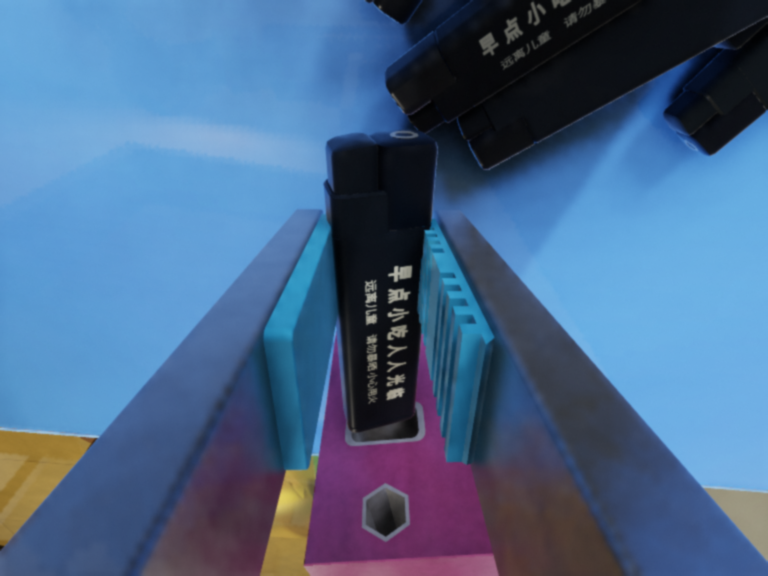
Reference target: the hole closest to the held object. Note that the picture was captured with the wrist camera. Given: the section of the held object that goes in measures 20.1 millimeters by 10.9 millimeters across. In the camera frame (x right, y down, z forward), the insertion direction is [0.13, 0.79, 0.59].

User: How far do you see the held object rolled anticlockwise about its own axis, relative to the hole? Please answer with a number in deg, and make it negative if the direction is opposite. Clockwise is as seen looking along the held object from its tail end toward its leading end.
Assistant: 16

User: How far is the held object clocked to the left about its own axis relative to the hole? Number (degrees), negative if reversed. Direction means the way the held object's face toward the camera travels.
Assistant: -16

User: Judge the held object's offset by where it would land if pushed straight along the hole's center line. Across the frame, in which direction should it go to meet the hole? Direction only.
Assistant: right

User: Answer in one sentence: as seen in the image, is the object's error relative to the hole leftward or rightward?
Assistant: Its error is leftward.

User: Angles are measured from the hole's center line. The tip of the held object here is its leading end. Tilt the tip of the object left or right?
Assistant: Right

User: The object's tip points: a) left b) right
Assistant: a

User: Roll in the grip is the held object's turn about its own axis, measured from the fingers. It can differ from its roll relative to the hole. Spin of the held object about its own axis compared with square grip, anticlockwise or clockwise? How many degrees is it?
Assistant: Anticlockwise, 16°

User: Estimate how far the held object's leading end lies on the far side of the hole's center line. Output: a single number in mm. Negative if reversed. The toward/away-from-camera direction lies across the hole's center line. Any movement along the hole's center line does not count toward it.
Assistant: -2.6

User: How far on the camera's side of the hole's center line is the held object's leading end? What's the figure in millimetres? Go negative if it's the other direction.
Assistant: 2.6

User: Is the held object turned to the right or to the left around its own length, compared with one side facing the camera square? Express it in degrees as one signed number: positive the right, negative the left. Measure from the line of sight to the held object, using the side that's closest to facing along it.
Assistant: 16
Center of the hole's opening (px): (384, 422)
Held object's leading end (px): (378, 412)
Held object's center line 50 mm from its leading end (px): (378, 271)
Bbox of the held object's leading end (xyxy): [342, 390, 416, 436]
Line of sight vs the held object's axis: 36°
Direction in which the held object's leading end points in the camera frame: [-0.01, 0.81, 0.58]
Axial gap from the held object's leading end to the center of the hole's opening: 9.9 mm
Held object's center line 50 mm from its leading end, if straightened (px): (347, 276)
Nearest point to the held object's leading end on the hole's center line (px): (380, 404)
